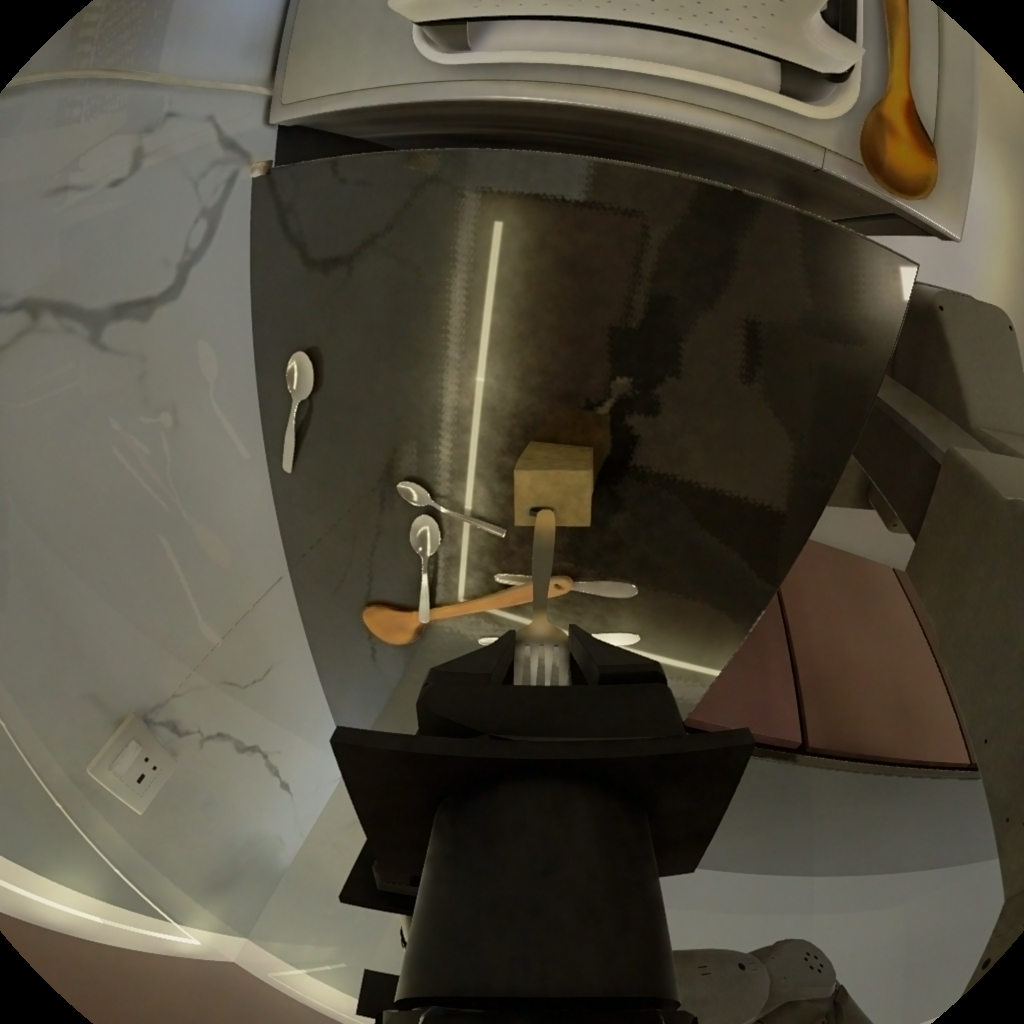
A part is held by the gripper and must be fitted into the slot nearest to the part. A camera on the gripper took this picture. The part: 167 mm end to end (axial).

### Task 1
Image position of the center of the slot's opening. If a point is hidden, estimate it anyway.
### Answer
(541,512)

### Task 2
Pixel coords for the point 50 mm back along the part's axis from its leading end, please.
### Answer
(544,552)

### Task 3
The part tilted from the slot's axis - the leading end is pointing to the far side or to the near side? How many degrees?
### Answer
near side, 13°

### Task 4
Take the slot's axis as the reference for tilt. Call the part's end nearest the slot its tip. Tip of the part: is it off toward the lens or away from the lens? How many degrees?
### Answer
Toward the lens, 13°

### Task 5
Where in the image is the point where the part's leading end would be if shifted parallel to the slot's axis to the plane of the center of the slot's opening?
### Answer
(546,507)

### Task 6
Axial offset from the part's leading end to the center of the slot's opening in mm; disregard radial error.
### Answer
5.2 mm

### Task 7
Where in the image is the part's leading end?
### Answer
(546,510)

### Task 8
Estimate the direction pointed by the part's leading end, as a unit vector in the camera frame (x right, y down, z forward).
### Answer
[0.08, -0.50, 0.86]

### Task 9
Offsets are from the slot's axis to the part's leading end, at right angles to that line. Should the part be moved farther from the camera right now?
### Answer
Yes

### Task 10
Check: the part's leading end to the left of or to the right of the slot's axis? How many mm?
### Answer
right, 3.0 mm

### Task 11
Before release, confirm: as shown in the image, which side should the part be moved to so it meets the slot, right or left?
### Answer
Left
